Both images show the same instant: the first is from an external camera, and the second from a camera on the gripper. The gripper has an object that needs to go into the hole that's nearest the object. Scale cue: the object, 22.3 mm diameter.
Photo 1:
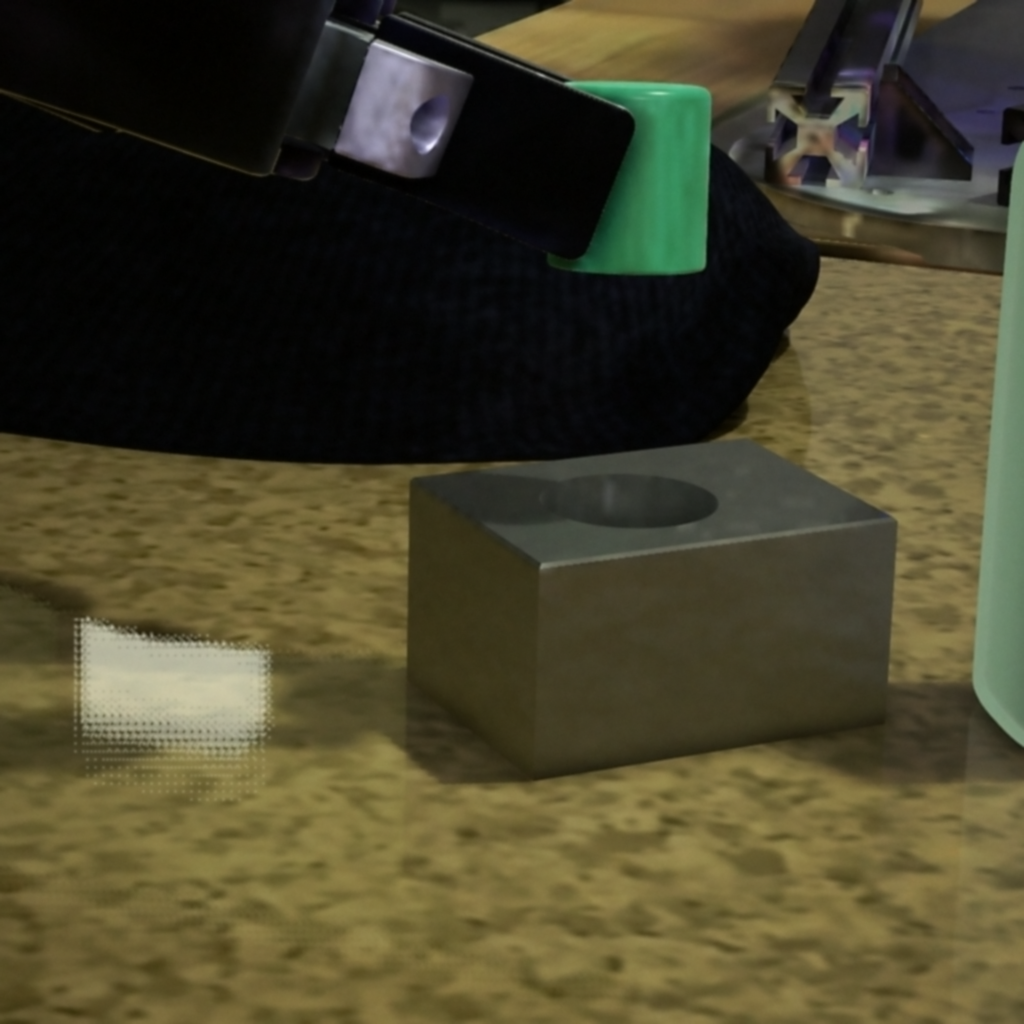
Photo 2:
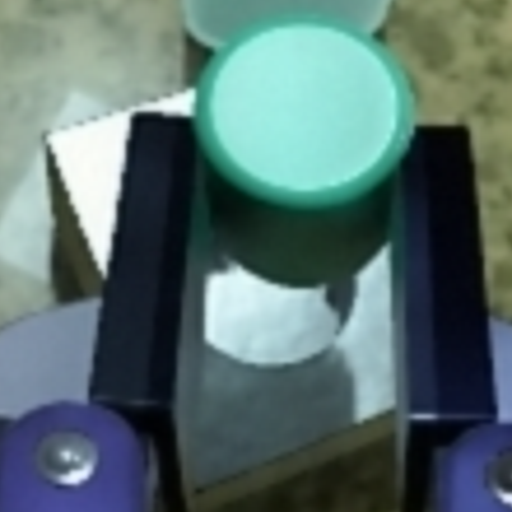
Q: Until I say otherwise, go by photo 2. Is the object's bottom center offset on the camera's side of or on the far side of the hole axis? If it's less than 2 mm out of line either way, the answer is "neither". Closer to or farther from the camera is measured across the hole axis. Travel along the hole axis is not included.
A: neither
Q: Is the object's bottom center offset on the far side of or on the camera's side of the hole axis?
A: camera's side
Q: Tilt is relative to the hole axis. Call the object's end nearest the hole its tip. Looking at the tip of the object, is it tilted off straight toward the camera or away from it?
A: Away
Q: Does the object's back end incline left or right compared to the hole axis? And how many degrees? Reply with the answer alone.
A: left, 7.8 deg
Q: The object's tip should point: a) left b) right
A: a
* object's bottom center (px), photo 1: (626, 267)
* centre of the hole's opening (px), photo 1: (629, 500)
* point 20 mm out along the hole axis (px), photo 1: (633, 367)
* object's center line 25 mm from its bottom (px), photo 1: (632, 89)
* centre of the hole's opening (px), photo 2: (267, 278)
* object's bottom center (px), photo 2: (302, 201)
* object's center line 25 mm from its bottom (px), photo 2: (302, 106)
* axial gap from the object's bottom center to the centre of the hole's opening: 34.6 mm
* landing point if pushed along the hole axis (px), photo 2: (267, 288)
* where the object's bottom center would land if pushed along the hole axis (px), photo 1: (618, 500)
